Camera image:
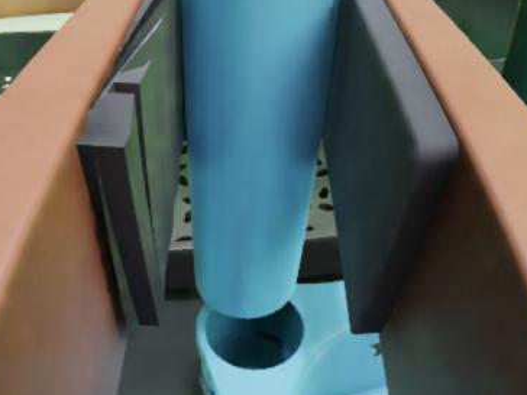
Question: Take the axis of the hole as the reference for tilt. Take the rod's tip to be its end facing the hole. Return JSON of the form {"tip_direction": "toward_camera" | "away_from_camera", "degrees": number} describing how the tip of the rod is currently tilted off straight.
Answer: {"tip_direction": "toward_camera", "degrees": 4}

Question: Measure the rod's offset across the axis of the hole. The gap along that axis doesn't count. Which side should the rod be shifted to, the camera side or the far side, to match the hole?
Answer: The camera side, 0.7 mm.

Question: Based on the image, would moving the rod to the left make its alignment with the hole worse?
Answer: Yes

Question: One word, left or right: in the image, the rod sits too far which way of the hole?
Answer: left

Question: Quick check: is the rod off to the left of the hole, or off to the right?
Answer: It's off to the left.
